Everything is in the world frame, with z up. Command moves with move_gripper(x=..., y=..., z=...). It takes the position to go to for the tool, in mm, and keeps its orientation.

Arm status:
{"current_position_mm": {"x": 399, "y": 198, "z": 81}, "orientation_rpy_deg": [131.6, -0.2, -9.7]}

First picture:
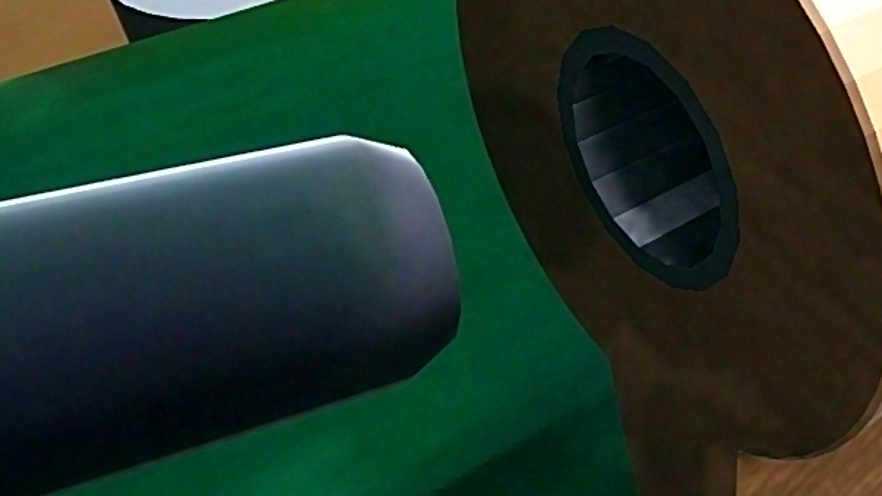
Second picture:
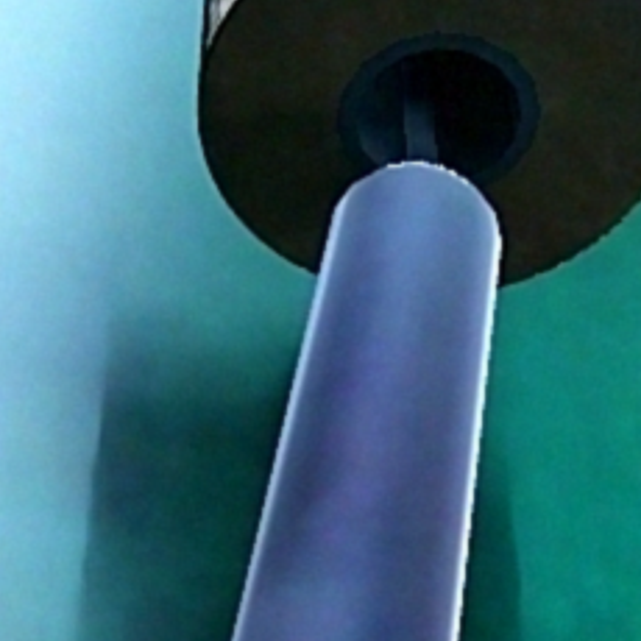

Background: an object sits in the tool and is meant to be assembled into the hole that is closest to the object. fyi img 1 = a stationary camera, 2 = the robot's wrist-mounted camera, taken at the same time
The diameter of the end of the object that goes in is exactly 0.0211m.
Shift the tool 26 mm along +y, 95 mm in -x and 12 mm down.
move_gripper(x=304, y=224, z=69)
